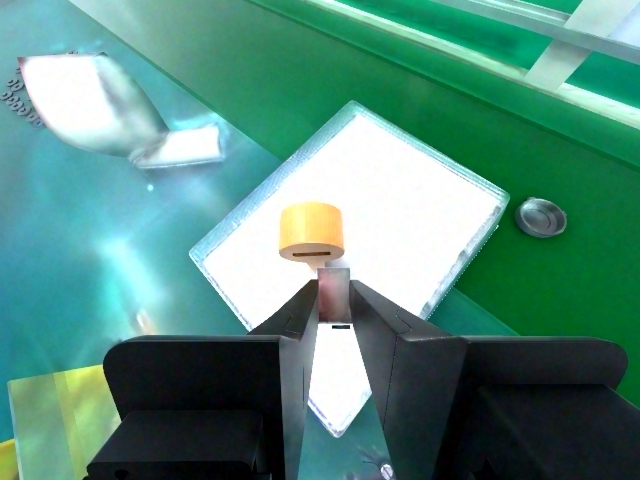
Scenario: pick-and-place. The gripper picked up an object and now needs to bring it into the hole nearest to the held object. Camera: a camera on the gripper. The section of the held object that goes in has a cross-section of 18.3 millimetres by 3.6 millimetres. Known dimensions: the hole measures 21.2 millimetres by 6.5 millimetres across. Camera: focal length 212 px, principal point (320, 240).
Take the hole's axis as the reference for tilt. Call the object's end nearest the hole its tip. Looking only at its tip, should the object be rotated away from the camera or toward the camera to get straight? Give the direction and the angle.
Toward the camera, 3°
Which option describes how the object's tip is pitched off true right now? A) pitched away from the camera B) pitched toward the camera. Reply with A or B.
A
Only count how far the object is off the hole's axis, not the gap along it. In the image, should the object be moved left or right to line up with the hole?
Left
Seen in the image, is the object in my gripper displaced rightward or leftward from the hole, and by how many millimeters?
Rightward, 11 mm
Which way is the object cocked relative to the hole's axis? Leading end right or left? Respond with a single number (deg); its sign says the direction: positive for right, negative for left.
1
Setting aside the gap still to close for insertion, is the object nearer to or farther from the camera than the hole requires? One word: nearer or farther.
farther
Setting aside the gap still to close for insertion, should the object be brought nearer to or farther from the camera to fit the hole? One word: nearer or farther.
nearer
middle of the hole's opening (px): (311, 254)
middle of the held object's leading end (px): (332, 268)
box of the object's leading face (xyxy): [316, 267, 349, 269]
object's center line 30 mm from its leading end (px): (334, 327)
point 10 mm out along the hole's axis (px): (312, 272)
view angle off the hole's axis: 72°
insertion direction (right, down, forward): [-0.02, -0.93, 0.36]
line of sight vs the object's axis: 73°
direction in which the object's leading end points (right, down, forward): [0.00, -0.91, 0.41]
